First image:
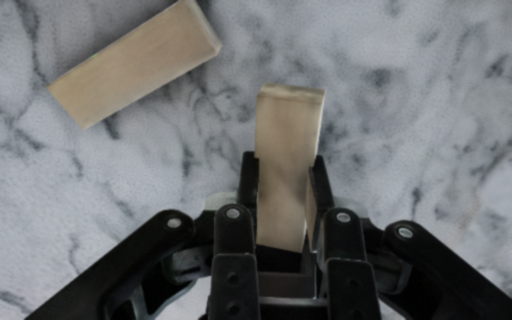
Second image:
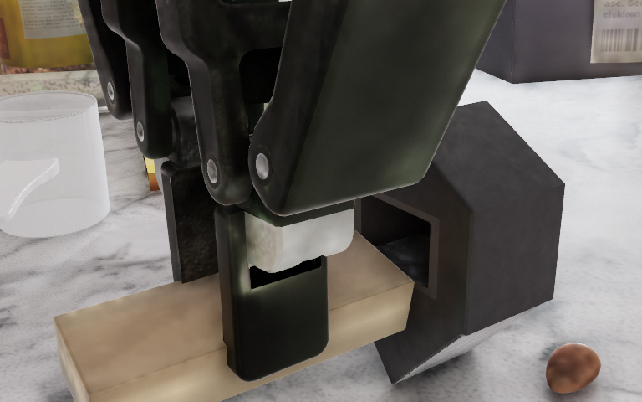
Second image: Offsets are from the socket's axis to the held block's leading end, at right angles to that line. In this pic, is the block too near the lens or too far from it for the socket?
Too far

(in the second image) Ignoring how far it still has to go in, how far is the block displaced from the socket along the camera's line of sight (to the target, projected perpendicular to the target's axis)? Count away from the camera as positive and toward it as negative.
+6.6 mm

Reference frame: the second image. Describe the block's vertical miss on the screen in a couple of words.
Too far down

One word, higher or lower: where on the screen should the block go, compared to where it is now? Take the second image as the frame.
higher

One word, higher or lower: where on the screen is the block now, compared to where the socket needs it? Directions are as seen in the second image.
lower

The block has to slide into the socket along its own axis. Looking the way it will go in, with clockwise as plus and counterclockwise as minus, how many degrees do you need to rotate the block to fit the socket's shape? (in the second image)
-12°

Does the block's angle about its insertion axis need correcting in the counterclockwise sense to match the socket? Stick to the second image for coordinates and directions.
Yes.

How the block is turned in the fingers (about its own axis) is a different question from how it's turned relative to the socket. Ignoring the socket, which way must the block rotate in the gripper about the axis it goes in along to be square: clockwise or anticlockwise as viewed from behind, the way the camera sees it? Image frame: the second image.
anticlockwise
